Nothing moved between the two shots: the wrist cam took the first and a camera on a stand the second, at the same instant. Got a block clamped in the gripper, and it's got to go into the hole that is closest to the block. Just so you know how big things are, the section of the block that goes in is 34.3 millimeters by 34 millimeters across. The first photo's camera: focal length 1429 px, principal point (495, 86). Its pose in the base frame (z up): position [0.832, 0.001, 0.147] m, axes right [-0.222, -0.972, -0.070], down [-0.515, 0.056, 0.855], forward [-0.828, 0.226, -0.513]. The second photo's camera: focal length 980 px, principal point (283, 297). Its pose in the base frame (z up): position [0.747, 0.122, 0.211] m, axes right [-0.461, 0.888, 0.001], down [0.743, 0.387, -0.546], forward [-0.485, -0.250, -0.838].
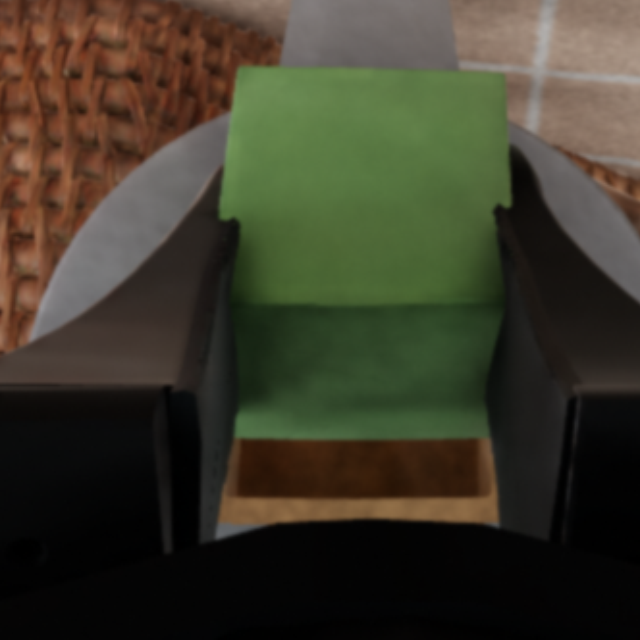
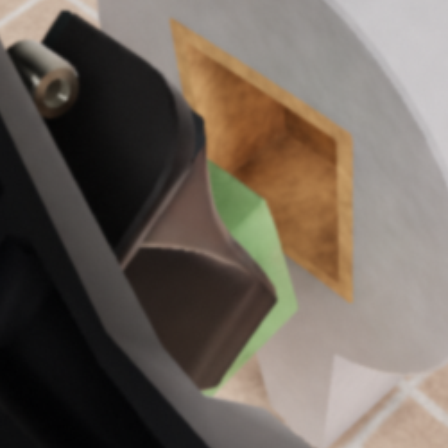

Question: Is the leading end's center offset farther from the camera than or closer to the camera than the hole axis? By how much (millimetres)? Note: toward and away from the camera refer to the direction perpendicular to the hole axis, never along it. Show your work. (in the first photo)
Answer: The first photo: leading end at (368, 326), hole at (363, 369)
The second photo: leading end at (218, 207), hole at (264, 166)
Let g be the gap along the axis, d the offset away from the first photo's camera, and s the offset to the right in the first photo
s ≈ 0.3 mm
In the first photo it looks 5.7 mm out along the axis: 0.33 g + 0.94 d = 5.7
In the second photo it looks 10.6 mm out along the axis: 0.9 g + 0.36 d + 0.26 s = 10.6
Solving: g = 10.8 mm, d = 2.3 mm
Answer: 2.3 mm farther
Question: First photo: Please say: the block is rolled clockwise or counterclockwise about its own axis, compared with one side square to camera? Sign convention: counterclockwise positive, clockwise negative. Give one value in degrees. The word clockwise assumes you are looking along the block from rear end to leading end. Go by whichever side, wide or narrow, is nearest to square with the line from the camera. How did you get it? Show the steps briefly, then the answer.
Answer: Across its leading end, its midline runs from (243, 325) to (490, 327)
Square to the camera, that would run from (243, 328) to (490, 325)
So it's rolled about 1° clockwise
Answer: -1
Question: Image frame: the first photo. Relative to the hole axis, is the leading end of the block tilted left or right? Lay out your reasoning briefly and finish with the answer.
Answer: Leading end at (368, 326)
30 mm back along its center line: (368, 198)
If it were straight, that would be at (373, 235)
The difference has a component of 6.9 px left
At about 8.41 px/mm, that's 6.9 / 8.41 = 0.8 mm
Its rear end leans asin(0.8 / 30) = 2° that way, so its leading end points right
Answer: right
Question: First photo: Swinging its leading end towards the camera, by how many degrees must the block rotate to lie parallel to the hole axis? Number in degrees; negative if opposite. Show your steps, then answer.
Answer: If it were straight, the block would be seen about 21° from end-on
It's seen about 31° from end-on
Its rear end leans 31 - 21 = 10° farther from the camera, so its leading end points closer to the camera
Answer: -10
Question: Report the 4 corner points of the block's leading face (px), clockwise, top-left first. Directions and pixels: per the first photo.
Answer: (253, 222), (487, 225), (494, 442), (233, 441)
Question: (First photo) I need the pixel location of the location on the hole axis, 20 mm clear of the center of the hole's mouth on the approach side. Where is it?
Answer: (365, 317)
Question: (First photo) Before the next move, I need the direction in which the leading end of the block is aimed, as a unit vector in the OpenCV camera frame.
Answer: [-0.07, 0.64, 0.76]
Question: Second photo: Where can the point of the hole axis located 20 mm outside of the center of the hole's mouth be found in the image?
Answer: (178, 229)
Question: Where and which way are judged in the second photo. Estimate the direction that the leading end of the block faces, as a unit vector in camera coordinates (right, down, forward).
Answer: [0.68, -0.69, 0.25]
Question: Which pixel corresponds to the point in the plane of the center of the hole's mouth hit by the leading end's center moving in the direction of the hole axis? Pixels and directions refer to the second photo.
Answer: (264, 174)
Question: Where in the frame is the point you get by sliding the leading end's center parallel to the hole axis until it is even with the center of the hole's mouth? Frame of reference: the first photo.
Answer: (366, 354)
